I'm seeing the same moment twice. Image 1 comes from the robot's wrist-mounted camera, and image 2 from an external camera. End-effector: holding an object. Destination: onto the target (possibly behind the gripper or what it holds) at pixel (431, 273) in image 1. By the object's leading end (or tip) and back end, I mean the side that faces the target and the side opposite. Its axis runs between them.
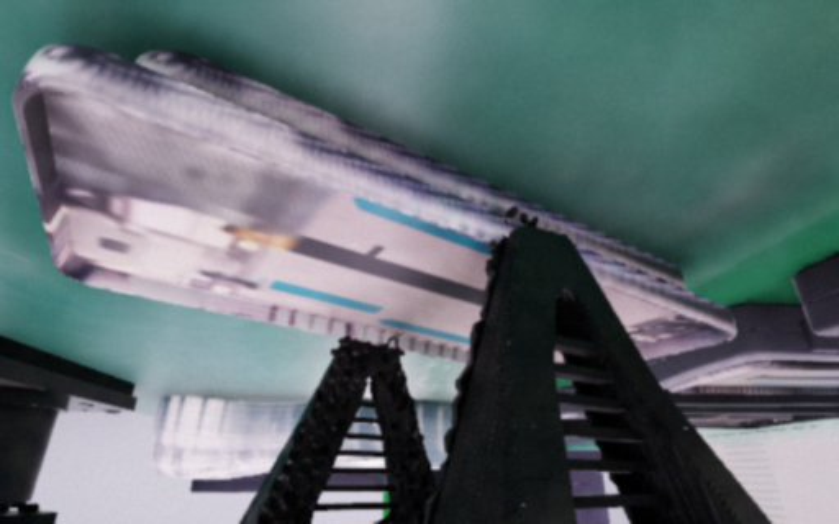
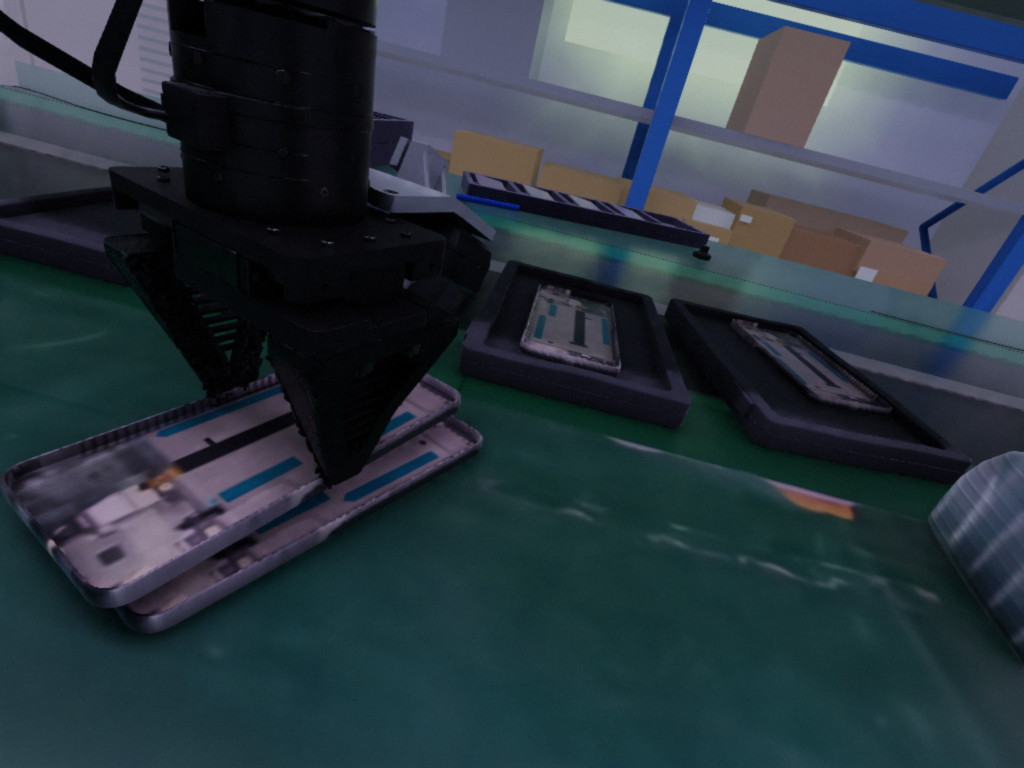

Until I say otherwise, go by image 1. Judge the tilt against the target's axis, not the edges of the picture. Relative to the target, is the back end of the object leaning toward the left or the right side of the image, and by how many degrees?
Toward the left side, 3 degrees
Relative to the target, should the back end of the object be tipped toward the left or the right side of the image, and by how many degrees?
Toward the right side, 3 degrees
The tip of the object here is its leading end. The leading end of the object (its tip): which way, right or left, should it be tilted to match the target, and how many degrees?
Left, 3°
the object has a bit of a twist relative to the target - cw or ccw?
ccw
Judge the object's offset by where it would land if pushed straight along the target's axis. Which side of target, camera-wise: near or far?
Near.
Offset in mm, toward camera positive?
13.0 mm
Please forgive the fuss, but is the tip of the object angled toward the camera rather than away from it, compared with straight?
No
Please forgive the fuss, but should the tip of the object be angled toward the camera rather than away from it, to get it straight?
Yes
